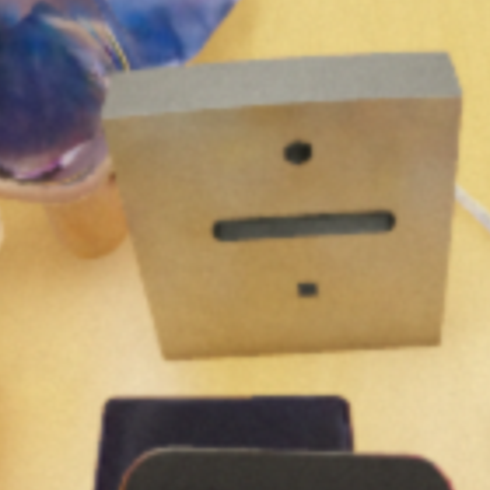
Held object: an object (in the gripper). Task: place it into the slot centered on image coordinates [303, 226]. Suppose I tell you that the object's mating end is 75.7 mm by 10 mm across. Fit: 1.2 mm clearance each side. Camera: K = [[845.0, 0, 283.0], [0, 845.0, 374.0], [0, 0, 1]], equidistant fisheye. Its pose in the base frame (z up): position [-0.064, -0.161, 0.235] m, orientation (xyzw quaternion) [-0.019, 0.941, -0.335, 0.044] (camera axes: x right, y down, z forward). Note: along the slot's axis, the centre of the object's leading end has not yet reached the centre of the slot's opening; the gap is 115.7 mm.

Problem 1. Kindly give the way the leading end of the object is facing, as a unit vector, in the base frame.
[0.10, -1.00, 0.00]
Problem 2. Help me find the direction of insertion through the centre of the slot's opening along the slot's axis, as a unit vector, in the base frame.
[0.08, -1.00, 0.00]
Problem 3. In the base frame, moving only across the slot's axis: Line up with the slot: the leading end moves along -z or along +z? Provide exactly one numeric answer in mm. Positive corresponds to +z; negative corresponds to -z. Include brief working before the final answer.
Move right ≈ 27.4 mm, along [-0.99, -0.08, -0.08]
Move to the far side ≈ 29.3 mm, along [0.08, 0.01, -1.00]
z: 27.4 × -0.08 + 29.3 × -1.0 = -31.5 mm
Answer: -31.5
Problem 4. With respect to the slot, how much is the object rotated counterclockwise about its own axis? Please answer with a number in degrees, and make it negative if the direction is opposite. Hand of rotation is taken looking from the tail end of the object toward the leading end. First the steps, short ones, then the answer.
Across its leading end, its midline runs from [107, 401] to [346, 399]
Matched to the slot, that would run from [109, 408] to [346, 392]
So it's rolled about 5° clockwise
Answer: -5
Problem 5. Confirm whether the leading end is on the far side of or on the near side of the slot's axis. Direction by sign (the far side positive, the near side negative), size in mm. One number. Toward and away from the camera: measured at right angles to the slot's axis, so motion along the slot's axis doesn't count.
-29.3
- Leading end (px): [226, 400]
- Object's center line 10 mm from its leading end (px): [225, 427]
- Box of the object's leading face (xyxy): [105, 391, 347, 409]
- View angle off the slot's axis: 41 degrees
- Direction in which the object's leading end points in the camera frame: [-0.03, -0.77, 0.63]
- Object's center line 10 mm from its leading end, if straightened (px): [225, 427]
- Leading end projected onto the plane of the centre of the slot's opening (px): [236, 170]
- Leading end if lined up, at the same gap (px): [312, 454]
